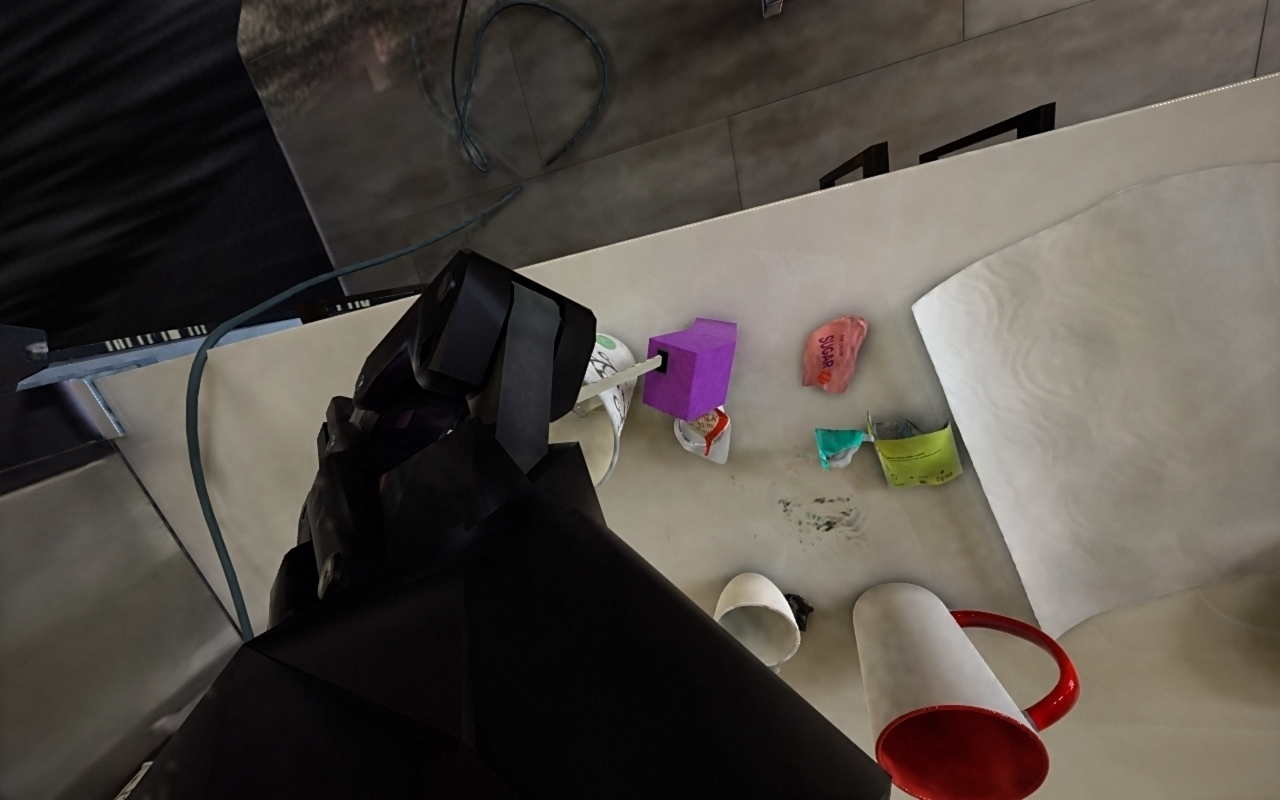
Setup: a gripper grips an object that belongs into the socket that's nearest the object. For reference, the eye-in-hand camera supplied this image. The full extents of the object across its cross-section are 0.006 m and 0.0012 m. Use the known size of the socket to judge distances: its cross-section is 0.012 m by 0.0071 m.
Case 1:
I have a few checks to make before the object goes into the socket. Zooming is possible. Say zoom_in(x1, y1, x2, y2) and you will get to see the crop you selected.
zoom_in(610, 320, 710, 420)
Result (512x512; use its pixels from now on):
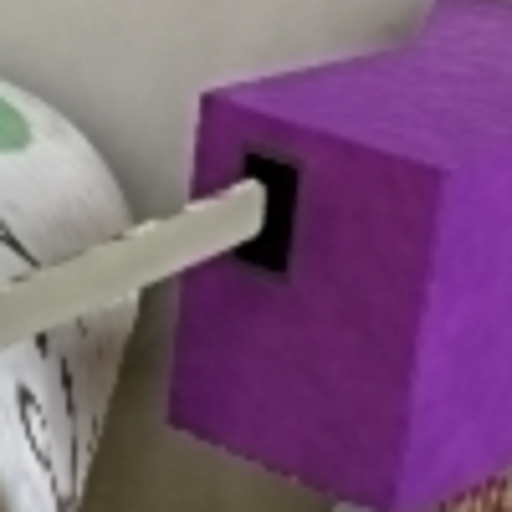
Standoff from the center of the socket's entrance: 5.9 mm
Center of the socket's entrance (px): [266, 213]
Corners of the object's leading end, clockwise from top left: [256, 176], [266, 179], [262, 232], [253, 229]
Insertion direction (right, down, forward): [0.65, -0.24, 0.72]
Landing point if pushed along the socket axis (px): [294, 194]
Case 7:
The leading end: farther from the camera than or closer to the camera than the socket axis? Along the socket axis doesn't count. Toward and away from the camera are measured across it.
Closer
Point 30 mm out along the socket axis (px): [75, 269]
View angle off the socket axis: 40 deg
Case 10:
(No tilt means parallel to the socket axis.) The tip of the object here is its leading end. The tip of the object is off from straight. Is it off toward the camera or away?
away
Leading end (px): [259, 204]
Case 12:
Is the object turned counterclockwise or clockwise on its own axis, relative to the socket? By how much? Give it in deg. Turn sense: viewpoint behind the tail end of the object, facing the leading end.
Can't tell exactly from this view: probably between 23 deg clockwise and 5 deg counterclockwise. A closer look or another angle would help.
